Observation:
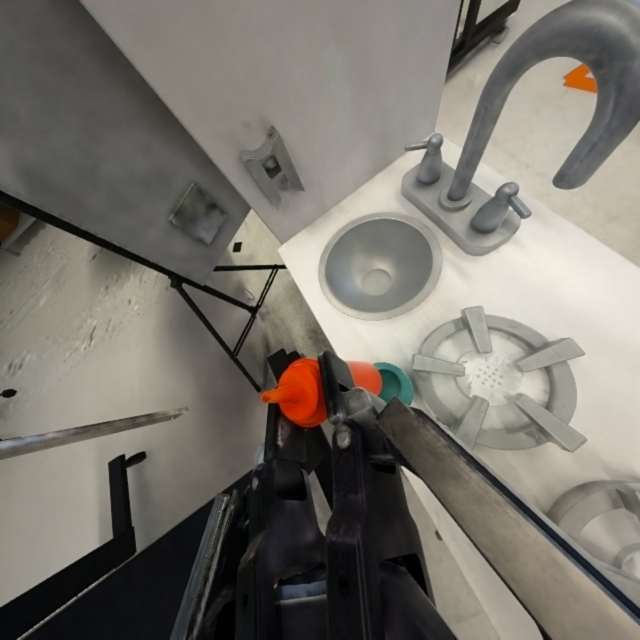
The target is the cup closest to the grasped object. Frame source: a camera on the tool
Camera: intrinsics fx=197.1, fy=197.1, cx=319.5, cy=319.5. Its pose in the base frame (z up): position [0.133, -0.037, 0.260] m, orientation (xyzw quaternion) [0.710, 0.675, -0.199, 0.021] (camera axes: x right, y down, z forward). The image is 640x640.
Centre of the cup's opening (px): x=383, y=389
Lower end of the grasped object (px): x=362, y=380
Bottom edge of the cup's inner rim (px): x=386, y=417
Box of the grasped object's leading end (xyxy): [345, 361, 382, 401]
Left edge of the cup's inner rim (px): x=358, y=388
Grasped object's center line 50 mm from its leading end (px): x=335, y=385
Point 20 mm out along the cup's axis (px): x=383, y=391

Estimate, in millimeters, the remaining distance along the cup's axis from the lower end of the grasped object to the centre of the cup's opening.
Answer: Unclear from nearly end-on: roughly 0 to 10 mm. A look from the side would help.
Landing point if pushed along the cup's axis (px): x=363, y=380

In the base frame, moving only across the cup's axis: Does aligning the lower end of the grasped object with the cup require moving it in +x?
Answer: Yes

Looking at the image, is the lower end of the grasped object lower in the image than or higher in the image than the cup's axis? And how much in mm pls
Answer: Higher, 7.5 mm

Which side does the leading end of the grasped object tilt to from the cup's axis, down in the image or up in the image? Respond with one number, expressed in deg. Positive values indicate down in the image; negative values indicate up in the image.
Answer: -2

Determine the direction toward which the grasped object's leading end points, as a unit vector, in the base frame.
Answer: [-0.03, 0.27, -0.96]

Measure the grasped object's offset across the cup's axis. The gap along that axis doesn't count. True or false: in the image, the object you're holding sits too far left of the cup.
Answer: True

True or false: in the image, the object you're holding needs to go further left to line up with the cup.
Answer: False

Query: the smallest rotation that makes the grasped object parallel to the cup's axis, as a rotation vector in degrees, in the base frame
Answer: [-15, -1, 0]

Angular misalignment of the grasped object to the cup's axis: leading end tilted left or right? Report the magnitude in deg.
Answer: Right, 15°

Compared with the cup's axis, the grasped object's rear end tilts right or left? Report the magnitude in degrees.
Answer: Left, 15°
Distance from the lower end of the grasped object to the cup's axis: 18.6 mm
